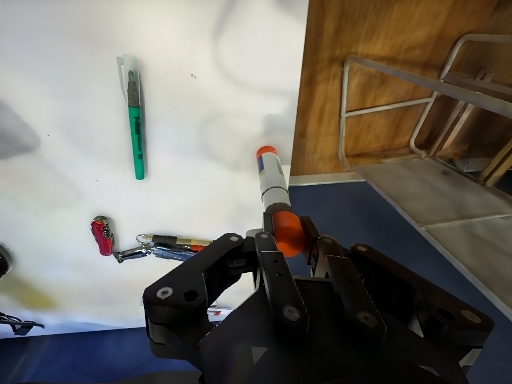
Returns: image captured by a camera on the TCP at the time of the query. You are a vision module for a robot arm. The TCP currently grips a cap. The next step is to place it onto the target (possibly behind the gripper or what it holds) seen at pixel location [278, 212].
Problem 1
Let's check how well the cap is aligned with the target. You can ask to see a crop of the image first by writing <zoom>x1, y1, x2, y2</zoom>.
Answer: <zoom>230, 190, 330, 290</zoom>
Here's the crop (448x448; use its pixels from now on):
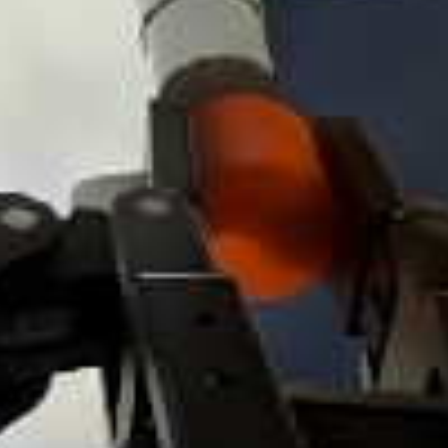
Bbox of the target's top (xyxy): [155, 54, 277, 138]
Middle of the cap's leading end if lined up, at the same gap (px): [225, 141]
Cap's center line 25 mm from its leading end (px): [258, 234]
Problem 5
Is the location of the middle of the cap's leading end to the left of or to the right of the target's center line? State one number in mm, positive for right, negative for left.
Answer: +2.3
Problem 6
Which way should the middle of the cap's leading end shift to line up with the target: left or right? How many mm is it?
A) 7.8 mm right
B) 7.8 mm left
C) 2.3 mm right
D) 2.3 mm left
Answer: D
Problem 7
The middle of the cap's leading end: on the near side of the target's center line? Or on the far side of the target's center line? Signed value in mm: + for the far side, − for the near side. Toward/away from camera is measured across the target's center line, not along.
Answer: +6.1
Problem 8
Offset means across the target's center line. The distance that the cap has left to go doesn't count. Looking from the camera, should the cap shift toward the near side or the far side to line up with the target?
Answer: Near side
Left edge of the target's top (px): [156, 110]
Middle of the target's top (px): [216, 98]
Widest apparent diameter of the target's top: 122 px
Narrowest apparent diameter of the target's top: 81 px
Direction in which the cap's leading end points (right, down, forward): [0.02, -0.33, 0.94]
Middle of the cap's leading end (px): [241, 159]
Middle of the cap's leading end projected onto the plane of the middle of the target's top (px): [232, 116]
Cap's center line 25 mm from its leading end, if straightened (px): [266, 274]
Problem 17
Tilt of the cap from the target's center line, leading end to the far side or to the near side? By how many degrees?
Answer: Far side, 22°
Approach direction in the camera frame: [-0.06, -0.65, 0.75]
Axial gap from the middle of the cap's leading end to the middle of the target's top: 11.1 mm
